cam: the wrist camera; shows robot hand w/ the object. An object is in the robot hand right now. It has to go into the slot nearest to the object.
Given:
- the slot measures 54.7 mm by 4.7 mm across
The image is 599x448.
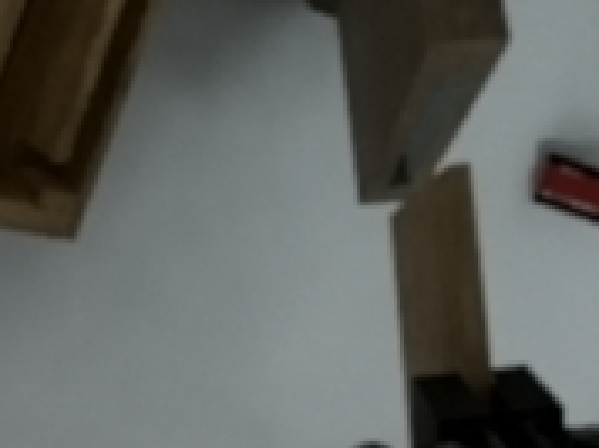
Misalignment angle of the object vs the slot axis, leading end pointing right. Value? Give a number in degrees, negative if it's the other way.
+2
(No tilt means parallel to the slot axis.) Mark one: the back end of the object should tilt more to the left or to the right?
right
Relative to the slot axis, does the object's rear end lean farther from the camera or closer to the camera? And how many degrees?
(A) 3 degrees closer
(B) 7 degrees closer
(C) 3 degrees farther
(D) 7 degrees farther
D
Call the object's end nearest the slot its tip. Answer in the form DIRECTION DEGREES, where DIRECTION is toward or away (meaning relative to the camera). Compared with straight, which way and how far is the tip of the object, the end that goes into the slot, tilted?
toward 7
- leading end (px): (425, 191)
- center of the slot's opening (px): (420, 144)
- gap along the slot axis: 9 mm
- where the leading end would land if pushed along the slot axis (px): (418, 143)
